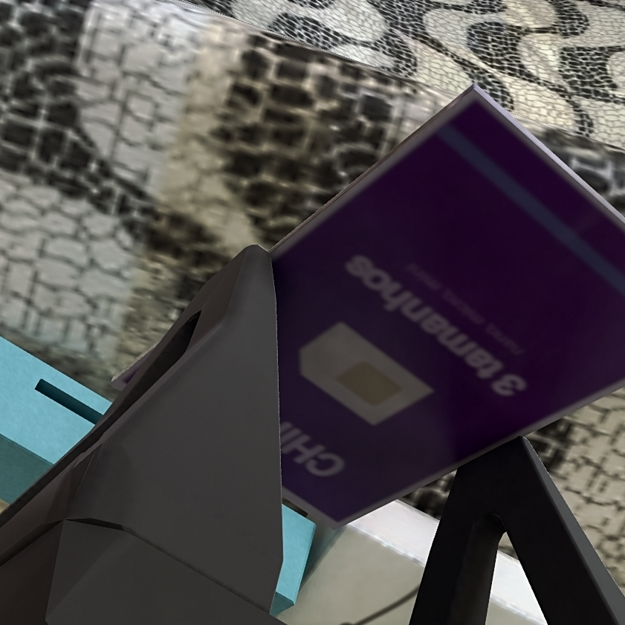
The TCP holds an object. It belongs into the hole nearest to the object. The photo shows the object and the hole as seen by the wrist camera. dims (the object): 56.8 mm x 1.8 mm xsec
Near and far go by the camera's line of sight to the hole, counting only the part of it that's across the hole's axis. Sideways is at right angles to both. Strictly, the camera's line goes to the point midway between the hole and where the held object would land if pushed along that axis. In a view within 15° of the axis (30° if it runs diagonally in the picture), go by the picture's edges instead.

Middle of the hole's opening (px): (152, 451)
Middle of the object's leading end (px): (228, 456)
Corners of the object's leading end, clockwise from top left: (112, 376), (335, 522), (334, 530), (109, 383)
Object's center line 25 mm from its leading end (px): (309, 405)
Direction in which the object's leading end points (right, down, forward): [-0.61, 0.49, 0.62]
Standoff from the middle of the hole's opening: 25.6 mm
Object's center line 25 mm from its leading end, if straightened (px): (293, 403)
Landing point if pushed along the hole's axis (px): (172, 502)
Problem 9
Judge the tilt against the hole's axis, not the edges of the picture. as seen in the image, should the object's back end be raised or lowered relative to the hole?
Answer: it should be raised.
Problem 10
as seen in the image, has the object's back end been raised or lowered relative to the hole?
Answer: it's been lowered.
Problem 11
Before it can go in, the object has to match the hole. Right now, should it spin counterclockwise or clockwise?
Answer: clockwise
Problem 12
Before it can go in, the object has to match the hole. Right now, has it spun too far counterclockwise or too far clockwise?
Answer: counterclockwise
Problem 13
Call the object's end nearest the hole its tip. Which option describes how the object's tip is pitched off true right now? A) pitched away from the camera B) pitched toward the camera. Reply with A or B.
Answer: B
